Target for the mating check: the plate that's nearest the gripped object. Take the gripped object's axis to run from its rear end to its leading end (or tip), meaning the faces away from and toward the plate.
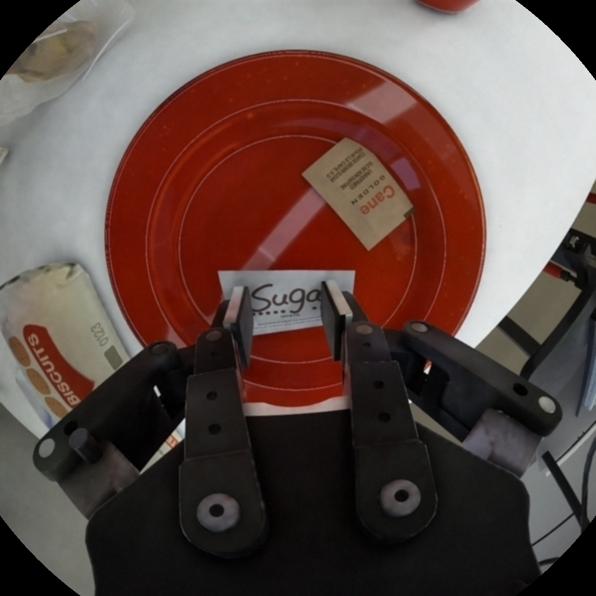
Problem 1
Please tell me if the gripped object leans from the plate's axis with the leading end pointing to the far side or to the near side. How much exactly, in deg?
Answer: Near side, 12°
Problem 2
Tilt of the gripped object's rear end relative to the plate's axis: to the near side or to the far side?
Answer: Far side
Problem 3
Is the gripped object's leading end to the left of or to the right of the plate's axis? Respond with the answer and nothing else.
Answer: Left
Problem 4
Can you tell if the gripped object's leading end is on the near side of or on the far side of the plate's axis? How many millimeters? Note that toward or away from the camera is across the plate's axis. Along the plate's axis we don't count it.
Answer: Far side, 10.5 mm
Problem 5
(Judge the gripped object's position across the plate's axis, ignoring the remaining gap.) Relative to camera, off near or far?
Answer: Far
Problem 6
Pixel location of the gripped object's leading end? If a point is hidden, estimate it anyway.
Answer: [287, 301]
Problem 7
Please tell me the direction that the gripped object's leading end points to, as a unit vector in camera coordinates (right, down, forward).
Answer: [-0.05, -0.61, 0.79]
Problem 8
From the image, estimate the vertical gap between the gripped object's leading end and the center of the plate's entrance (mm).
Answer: 22.0 mm
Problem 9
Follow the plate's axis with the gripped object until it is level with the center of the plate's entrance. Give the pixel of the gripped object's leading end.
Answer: [287, 285]
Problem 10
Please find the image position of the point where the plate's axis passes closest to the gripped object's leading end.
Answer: [291, 282]
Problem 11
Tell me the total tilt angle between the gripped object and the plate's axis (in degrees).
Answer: 13°
